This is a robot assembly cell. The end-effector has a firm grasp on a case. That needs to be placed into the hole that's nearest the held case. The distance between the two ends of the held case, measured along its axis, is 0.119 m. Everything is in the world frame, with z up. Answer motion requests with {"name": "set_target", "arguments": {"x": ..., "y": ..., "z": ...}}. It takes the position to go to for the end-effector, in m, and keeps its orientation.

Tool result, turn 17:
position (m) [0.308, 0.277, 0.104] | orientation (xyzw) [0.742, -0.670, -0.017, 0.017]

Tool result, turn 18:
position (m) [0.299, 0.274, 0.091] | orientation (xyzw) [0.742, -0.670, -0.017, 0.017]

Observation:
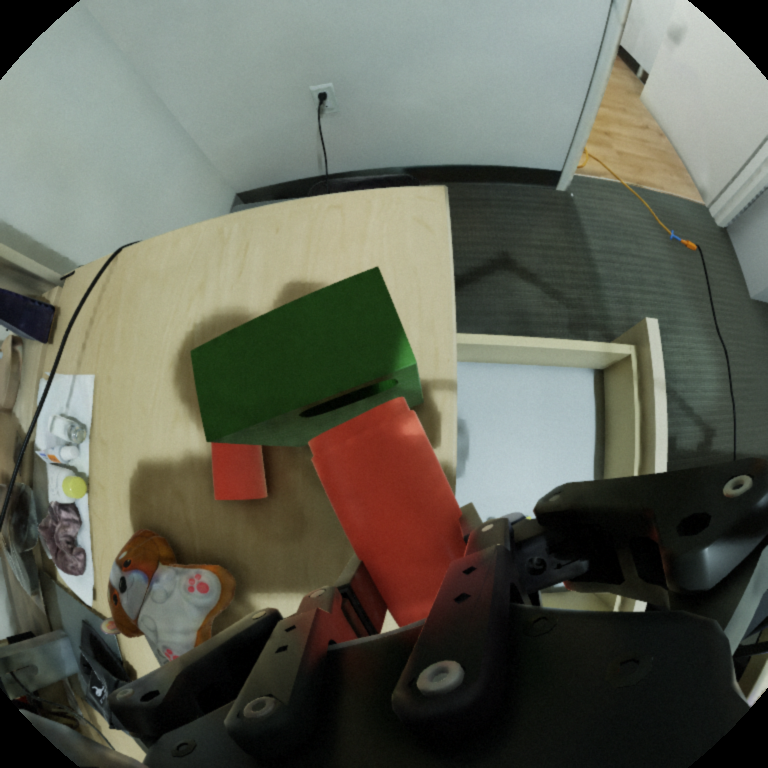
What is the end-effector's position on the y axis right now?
0.274

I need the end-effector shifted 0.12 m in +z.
{"name": "set_target", "arguments": {"x": 0.299, "y": 0.274, "z": 0.211}}
